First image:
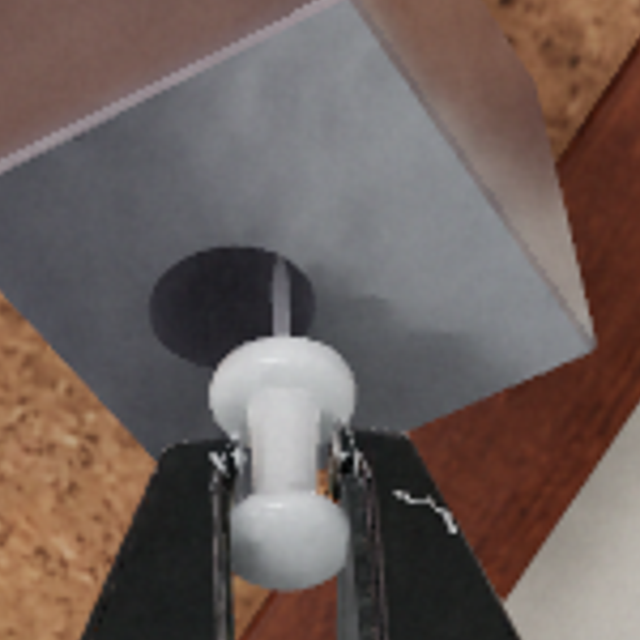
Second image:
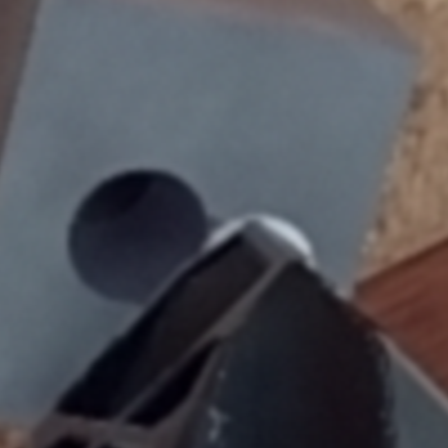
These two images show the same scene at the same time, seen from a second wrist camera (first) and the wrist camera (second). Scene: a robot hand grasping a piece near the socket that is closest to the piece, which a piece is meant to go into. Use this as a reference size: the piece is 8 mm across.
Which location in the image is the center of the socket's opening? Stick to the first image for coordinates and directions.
(232, 308)
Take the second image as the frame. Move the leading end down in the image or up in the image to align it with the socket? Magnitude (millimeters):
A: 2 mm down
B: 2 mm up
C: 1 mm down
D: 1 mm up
C
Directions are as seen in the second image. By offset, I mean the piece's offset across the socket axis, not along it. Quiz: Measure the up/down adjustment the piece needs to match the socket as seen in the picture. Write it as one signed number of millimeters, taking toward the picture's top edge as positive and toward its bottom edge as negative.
-1 mm
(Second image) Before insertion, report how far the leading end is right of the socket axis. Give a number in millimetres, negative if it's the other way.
5
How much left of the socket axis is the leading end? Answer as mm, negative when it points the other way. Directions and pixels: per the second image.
-5
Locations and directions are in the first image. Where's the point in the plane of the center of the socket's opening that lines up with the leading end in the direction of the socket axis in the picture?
(279, 252)
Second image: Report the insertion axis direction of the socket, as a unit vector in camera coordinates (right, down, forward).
[-0.29, -0.38, 0.88]
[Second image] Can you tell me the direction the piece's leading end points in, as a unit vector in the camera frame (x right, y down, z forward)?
[-0.27, -0.34, 0.90]
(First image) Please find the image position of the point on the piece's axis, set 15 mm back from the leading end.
(283, 433)
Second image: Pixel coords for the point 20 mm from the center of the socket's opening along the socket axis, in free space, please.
(215, 359)
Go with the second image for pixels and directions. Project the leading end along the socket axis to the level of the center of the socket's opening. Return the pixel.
(209, 215)
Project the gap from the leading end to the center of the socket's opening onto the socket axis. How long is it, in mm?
0 mm
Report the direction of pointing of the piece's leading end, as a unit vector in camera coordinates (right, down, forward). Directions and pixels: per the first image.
[0.00, -0.68, 0.73]
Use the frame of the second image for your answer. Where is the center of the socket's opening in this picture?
(138, 236)
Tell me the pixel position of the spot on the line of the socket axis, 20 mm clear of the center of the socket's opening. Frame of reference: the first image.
(251, 562)
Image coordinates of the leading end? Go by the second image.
(209, 215)
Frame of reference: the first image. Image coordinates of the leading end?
(279, 253)
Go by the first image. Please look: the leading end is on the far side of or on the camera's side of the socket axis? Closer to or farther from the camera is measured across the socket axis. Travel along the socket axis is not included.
Camera's side
